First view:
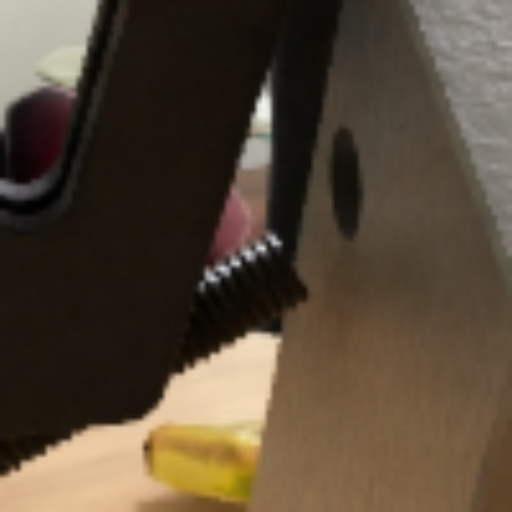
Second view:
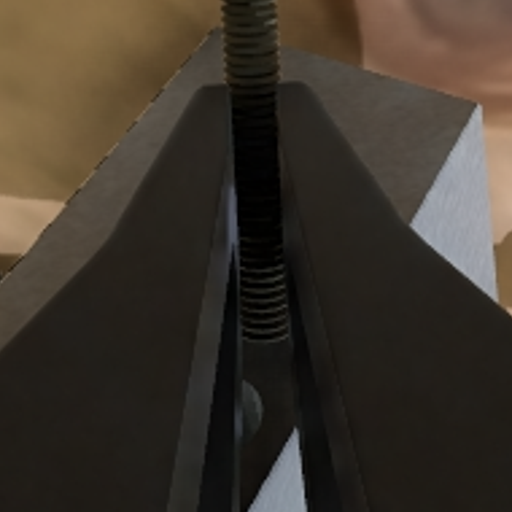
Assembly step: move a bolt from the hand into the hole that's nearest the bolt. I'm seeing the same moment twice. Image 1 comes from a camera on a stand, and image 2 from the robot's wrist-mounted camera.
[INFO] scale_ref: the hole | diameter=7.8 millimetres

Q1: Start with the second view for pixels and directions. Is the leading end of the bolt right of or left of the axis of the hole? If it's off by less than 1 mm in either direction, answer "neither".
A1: right
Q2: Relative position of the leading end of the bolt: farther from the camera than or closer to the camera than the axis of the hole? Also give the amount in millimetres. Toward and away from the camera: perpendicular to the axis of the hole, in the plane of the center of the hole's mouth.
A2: farther, 5 mm
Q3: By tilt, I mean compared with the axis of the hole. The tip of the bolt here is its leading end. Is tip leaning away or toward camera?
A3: toward
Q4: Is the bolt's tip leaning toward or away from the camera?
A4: It's leaning toward the camera.
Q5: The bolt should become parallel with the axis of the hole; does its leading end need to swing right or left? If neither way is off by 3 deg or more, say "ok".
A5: right
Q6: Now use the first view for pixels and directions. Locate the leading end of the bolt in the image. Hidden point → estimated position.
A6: (291, 264)
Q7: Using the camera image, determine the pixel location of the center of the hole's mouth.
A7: (345, 182)
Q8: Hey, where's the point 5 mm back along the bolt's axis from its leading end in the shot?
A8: (229, 300)
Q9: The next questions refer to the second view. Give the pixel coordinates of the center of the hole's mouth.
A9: (221, 414)
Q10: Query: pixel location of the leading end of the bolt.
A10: (264, 331)
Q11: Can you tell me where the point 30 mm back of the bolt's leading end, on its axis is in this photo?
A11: (250, 31)
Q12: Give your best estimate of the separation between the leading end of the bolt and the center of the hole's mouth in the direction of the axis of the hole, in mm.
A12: 3 mm
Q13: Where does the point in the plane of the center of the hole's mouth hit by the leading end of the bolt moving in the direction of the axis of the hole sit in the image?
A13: (268, 346)
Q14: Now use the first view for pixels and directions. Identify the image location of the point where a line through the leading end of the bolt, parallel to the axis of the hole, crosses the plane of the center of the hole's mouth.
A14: (327, 262)
